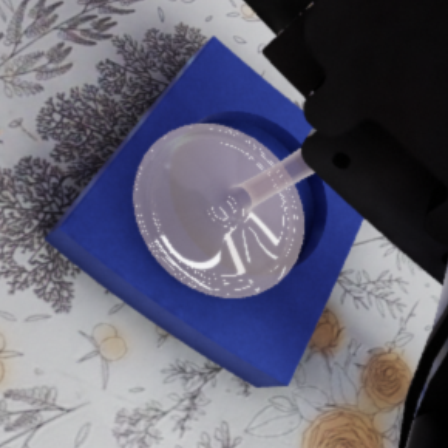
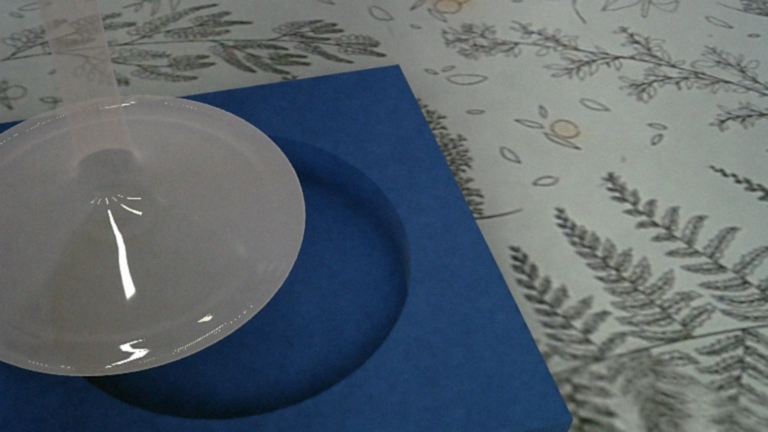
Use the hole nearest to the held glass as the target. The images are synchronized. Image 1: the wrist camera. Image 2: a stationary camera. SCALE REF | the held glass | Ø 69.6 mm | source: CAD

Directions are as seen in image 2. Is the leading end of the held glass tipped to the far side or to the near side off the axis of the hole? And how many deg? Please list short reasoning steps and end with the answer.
If it were straight, the held glass would be seen about 43° from end-on
It's seen about 44° from end-on
Its tail end leans 44 - 43 = 1° to the far side, so its leading end points to the near side
Final answer: 1 degree to the near side

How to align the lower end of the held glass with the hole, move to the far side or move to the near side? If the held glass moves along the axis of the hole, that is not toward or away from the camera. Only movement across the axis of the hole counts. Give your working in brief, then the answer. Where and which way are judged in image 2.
Image 2: leading end at [121, 222], hole at [229, 256]
Image 1: leading end at [220, 209], hole at [252, 191]
Let g be the gap along the axis, d the offset away from image 2's camera, and s the offset to the right in image 2
s ≈ -18.7 mm
In image 2 it looks 9.0 mm out along the axis: 0.64 g + 0.76 d + 0.06 s = 9.0
In image 1 it looks -14.0 mm out along the axis: 0.54 g - 0.36 d + 0.76 s = -14.0
Solving: g = 5.9 mm, d = 8.3 mm
Final answer: Near side

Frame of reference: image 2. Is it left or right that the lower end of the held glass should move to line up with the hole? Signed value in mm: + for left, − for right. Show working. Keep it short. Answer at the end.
Leading end at [121, 222], hole at [229, 256]
Gap along the axis ≈ 6.1 mm
Pushed straight in, it lands at [126, 243]
Its miss has a component of 98.9 px left
Scale that way ≈ 5.29 px/mm
Offset = 98.9 / 5.29 = 18.7 mm
Final answer: -18.7
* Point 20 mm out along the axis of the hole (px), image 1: [276, 177]
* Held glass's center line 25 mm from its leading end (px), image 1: [251, 192]
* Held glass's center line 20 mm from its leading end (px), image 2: [102, 144]
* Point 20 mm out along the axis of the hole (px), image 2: [220, 184]
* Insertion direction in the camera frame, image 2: [-0.05, 0.67, 0.74]
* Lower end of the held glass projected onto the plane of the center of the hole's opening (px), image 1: [214, 213]
